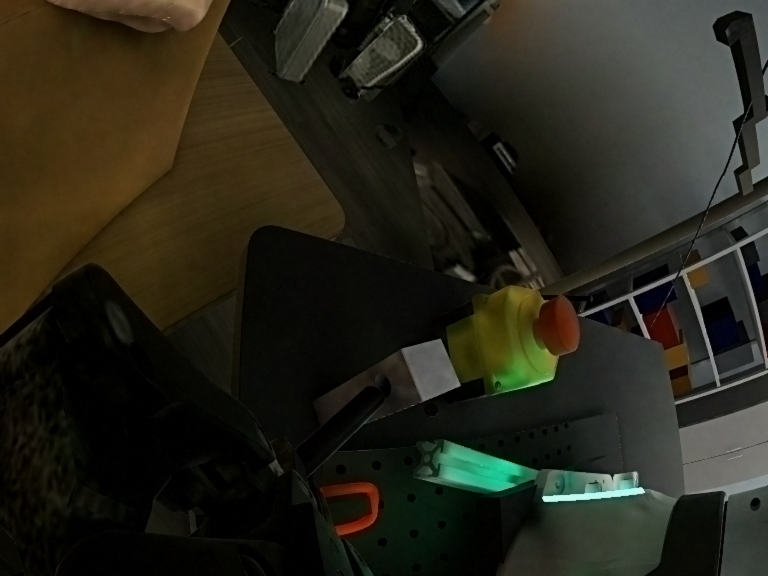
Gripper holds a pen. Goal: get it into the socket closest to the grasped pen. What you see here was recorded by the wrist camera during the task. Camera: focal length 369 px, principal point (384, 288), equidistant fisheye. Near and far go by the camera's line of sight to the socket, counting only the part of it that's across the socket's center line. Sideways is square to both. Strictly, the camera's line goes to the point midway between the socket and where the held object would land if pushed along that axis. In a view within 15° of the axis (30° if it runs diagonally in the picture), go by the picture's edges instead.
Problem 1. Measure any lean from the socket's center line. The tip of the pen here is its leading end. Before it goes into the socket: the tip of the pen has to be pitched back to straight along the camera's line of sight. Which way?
Toward the lens
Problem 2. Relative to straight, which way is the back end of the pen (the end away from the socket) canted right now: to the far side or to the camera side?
Camera side
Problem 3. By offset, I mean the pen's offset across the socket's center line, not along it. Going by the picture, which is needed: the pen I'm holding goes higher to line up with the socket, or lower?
higher
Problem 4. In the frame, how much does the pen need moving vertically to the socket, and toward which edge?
2.5 mm, toward the top edge
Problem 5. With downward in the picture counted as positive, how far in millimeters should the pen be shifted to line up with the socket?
-2.5 mm
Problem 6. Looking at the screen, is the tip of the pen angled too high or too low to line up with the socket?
Too high
